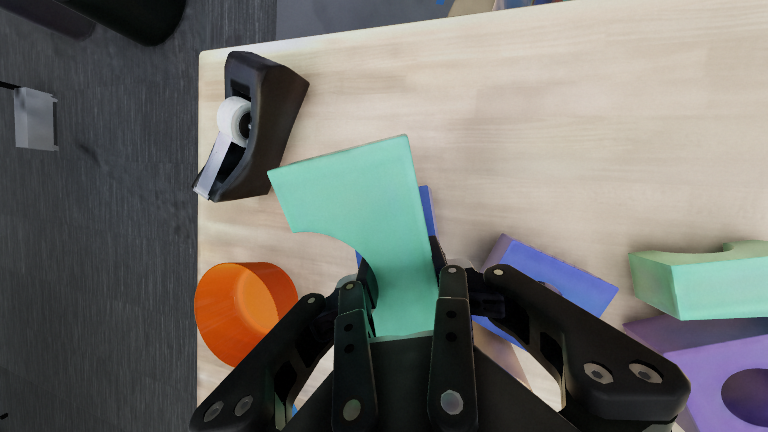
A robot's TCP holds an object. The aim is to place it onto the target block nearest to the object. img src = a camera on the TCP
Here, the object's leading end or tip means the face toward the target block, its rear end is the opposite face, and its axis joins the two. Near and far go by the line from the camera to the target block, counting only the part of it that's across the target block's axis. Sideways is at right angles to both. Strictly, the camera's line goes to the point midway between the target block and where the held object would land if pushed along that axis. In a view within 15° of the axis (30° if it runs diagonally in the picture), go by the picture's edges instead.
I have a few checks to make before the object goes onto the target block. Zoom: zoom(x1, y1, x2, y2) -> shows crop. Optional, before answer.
zoom(180, 52, 560, 432)
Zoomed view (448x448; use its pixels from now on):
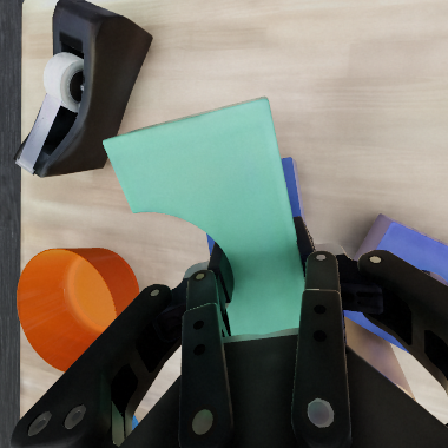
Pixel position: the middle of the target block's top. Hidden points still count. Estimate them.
(249, 214)
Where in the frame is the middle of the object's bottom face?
(234, 232)
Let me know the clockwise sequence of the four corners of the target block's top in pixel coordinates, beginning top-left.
(195, 173), (292, 155), (308, 259), (211, 266)
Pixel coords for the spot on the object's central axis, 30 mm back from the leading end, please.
(229, 260)
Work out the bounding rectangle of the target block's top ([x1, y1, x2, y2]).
[195, 155, 308, 266]
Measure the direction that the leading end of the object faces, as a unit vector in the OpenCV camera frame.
[0.07, -0.36, 0.93]
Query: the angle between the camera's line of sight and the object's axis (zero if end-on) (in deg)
30 degrees
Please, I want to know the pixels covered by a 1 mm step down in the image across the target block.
1.3
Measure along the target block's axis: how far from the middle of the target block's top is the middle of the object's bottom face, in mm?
Can't tell exactly at this size: probably 18 to 40 mm. A closer look would help.
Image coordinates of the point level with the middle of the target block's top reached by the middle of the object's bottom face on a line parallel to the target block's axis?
(247, 223)
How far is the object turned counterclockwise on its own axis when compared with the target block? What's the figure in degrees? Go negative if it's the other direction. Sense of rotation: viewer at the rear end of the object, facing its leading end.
1
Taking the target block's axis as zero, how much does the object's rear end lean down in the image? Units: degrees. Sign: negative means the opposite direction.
21
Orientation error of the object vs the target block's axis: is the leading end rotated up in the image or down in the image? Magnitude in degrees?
up, 21 degrees
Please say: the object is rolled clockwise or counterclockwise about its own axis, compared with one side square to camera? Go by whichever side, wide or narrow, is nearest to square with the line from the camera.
counterclockwise
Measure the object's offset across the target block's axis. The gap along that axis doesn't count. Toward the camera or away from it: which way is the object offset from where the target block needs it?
Away
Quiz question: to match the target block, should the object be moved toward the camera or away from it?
Toward it
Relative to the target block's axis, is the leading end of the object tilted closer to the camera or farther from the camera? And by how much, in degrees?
0 degrees
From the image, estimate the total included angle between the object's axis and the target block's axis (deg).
21 degrees
